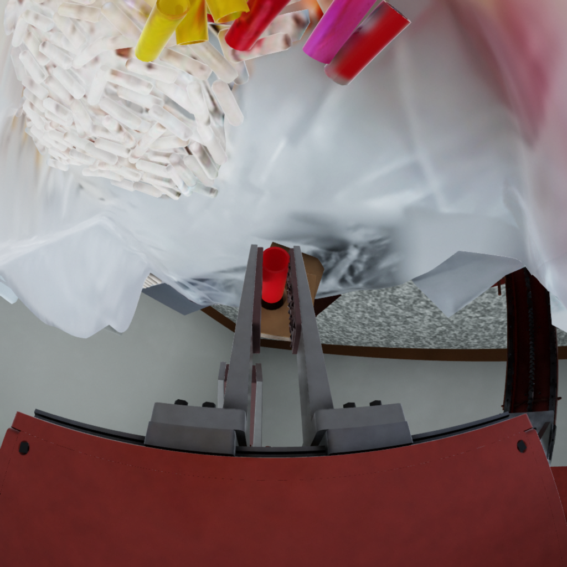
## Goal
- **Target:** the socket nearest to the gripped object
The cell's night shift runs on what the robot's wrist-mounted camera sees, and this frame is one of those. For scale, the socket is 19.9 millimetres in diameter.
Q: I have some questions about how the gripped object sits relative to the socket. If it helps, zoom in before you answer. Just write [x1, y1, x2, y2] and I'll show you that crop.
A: [220, 230, 320, 330]
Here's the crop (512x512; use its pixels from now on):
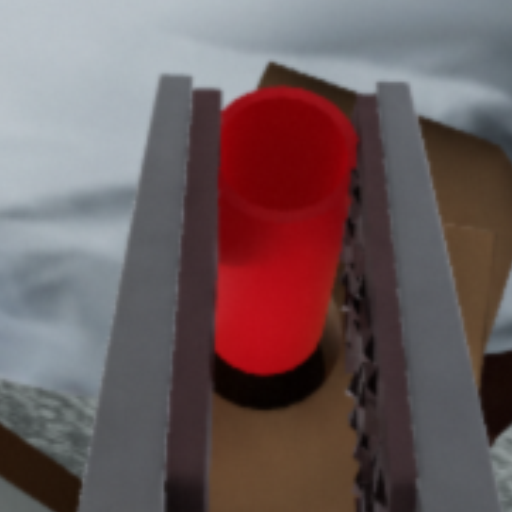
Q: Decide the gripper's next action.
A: Tilt the gripped object's tail end 10° toward the bottom of the picture, pivoting on its leading end. Then push it straight in.
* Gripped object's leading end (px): (264, 321)
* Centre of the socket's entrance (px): (264, 332)
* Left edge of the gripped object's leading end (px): (204, 320)
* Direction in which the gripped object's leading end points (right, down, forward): [-0.08, 0.41, 0.91]
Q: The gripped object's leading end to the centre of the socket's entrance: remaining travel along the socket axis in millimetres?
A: Unclear when looking along the axis: probably 0 to 17 mm. A look from the side would help.
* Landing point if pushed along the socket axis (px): (263, 326)
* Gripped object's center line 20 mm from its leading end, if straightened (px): (271, 285)
